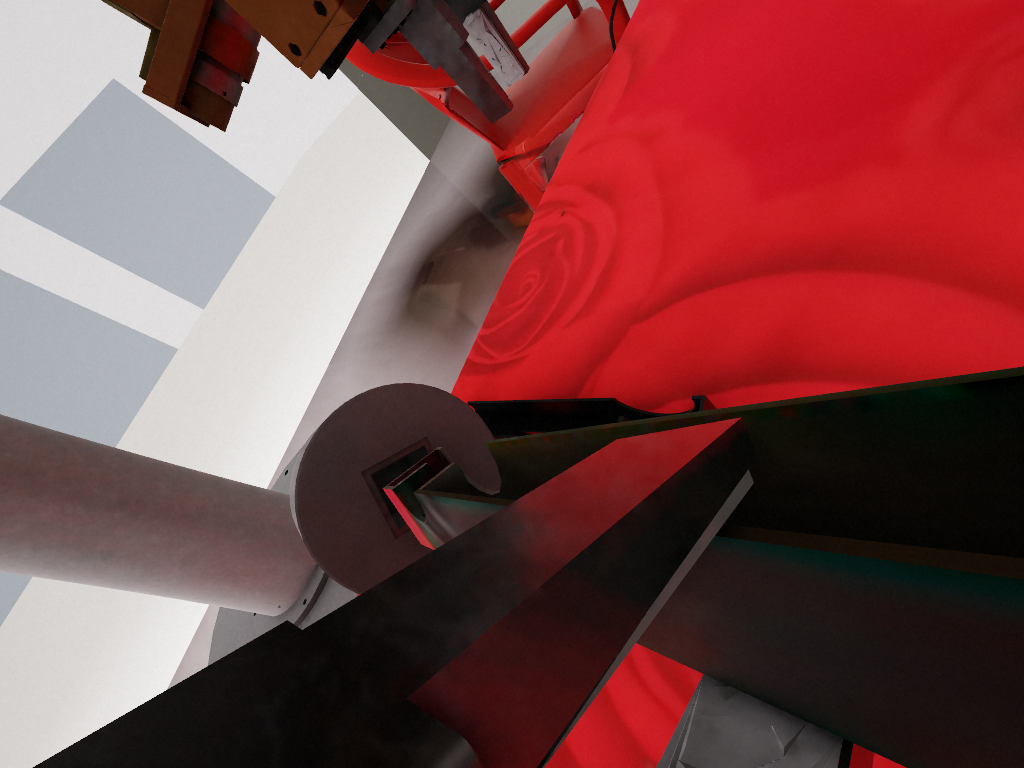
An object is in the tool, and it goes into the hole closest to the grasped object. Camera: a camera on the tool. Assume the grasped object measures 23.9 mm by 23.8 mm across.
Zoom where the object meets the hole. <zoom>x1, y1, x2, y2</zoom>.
<zoom>300, 360, 550, 610</zoom>
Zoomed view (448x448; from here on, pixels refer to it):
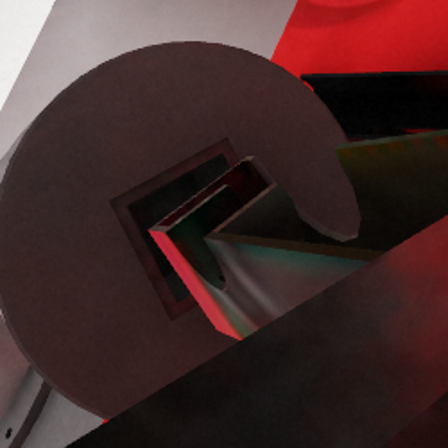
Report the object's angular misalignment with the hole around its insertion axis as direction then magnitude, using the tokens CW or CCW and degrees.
CCW 7
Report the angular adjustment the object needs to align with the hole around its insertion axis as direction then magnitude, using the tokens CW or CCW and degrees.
CW 7
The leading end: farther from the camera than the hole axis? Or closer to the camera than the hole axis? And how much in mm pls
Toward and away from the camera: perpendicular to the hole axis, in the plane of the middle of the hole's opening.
Closer, 1.5 mm
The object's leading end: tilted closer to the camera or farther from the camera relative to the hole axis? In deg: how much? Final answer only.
Closer, 1 degree
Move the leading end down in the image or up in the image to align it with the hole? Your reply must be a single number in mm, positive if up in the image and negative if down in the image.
2.6
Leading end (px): (232, 240)
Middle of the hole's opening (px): (200, 225)
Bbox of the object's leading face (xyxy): [147, 156, 308, 329]
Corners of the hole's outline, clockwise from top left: (126, 205), (222, 152), (269, 244), (177, 303)
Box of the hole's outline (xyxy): [126, 152, 269, 303]
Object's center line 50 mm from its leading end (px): (343, 256)
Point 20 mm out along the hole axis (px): (226, 227)
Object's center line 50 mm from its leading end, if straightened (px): (339, 252)
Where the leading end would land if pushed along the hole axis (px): (192, 236)
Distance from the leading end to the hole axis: 3.0 mm
